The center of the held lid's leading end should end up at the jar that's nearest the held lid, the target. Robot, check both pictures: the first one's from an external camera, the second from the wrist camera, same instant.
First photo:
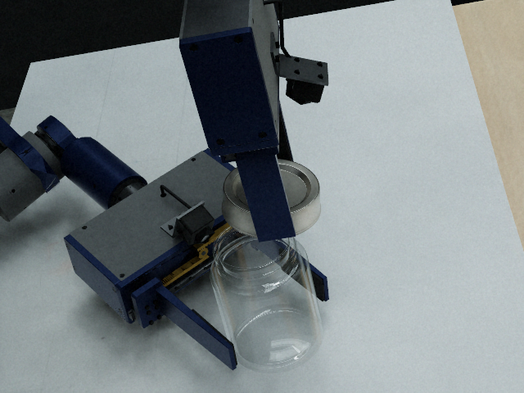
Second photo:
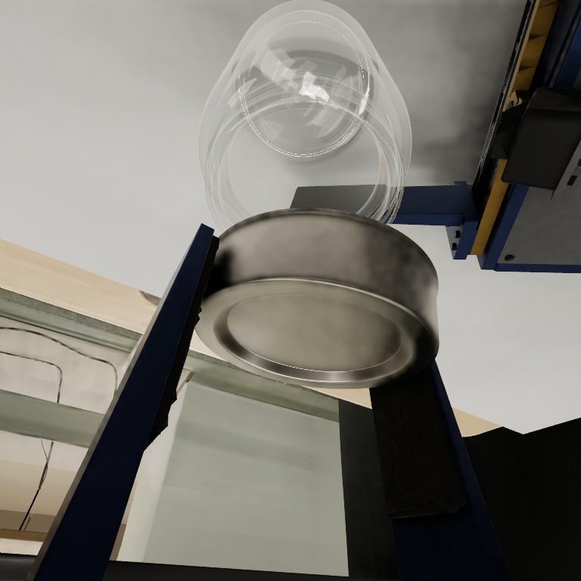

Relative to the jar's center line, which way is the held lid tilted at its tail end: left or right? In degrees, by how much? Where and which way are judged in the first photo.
Right, 11 degrees
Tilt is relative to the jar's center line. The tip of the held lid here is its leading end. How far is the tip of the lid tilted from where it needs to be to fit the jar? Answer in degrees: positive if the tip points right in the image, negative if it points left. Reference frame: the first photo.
-11°
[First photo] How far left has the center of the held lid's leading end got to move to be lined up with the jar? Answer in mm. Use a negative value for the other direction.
+19.5
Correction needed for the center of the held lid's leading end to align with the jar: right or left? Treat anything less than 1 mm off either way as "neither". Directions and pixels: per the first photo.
Left
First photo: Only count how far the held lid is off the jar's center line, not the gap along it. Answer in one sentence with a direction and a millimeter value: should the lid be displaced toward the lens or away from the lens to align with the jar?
It should be displaced 14.5 mm toward the lens.
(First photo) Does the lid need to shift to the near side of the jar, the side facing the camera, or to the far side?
near
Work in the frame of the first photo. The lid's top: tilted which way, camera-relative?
Toward the camera.
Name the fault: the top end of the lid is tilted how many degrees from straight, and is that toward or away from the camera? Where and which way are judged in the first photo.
3 degrees toward the camera
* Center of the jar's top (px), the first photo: (252, 242)
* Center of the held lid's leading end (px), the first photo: (271, 208)
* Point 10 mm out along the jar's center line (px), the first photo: (249, 231)
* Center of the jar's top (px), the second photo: (302, 203)
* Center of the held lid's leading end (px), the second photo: (316, 292)
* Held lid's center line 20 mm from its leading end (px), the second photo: (310, 347)
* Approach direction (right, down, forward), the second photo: [0.03, -0.73, 0.68]
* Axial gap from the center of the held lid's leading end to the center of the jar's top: 15.7 mm
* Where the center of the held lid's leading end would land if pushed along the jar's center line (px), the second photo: (316, 260)
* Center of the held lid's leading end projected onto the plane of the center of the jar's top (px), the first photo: (275, 224)
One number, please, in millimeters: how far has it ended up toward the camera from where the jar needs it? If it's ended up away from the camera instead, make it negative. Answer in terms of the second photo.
-23.9 mm
